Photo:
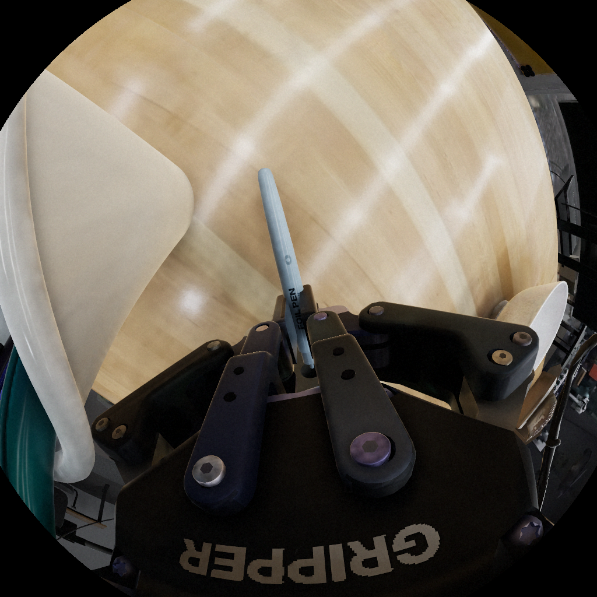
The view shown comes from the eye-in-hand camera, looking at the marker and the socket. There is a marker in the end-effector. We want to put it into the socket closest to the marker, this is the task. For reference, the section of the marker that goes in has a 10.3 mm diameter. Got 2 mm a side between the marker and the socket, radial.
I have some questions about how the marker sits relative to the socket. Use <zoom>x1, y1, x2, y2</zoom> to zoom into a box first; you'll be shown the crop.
<zoom>250, 310, 350, 410</zoom>
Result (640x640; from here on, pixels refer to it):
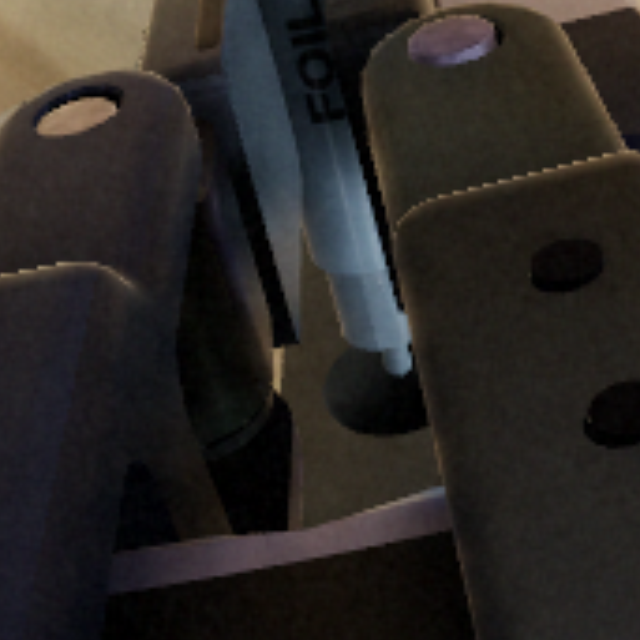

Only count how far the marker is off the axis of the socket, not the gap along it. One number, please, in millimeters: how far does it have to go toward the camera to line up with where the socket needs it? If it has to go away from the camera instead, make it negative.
-3.6 mm

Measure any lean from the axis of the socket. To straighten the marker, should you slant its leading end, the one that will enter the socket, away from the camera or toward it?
away

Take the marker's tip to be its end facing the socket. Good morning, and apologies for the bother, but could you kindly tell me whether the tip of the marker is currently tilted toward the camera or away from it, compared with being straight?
Toward

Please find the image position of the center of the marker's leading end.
[400, 373]

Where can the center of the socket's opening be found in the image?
[396, 380]

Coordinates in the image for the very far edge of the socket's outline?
[383, 331]

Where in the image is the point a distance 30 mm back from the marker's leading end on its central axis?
[329, 88]

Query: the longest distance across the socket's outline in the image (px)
151 px

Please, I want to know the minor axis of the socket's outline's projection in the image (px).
104 px

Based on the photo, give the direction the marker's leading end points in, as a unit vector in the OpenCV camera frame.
[0.22, 0.92, 0.33]

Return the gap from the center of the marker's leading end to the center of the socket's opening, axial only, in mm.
4.4 mm

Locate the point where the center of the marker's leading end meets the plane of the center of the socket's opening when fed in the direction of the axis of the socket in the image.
[409, 404]
